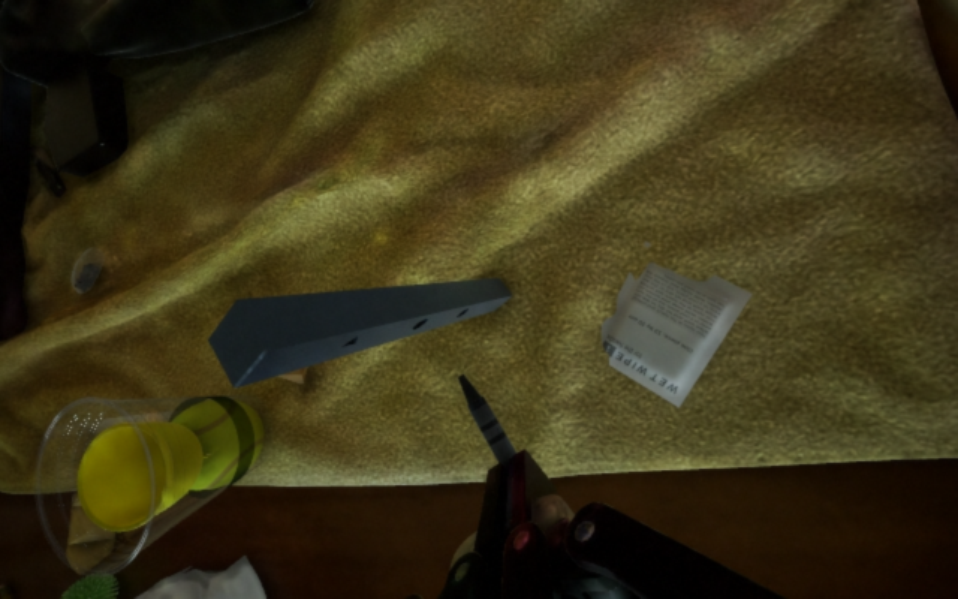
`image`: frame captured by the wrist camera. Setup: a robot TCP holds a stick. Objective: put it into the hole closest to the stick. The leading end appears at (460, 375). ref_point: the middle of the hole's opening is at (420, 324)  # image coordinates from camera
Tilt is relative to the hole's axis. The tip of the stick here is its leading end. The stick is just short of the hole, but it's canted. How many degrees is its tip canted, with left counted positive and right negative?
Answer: -5°
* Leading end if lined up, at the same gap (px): (456, 377)
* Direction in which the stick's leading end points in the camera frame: [-0.51, -0.82, 0.26]
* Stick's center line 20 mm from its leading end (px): (485, 419)

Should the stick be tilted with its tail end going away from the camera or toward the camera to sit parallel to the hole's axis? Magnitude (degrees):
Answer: 3° away
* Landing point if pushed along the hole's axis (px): (422, 320)
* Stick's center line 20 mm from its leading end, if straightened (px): (488, 416)
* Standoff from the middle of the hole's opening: 28 mm

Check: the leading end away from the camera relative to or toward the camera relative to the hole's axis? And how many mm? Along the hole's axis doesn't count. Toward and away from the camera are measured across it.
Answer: Can't tell exactly from this view: probably between 10 mm toward and 3 mm away. A closer look or another angle would help.
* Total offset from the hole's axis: 3 mm
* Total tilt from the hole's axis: 6°
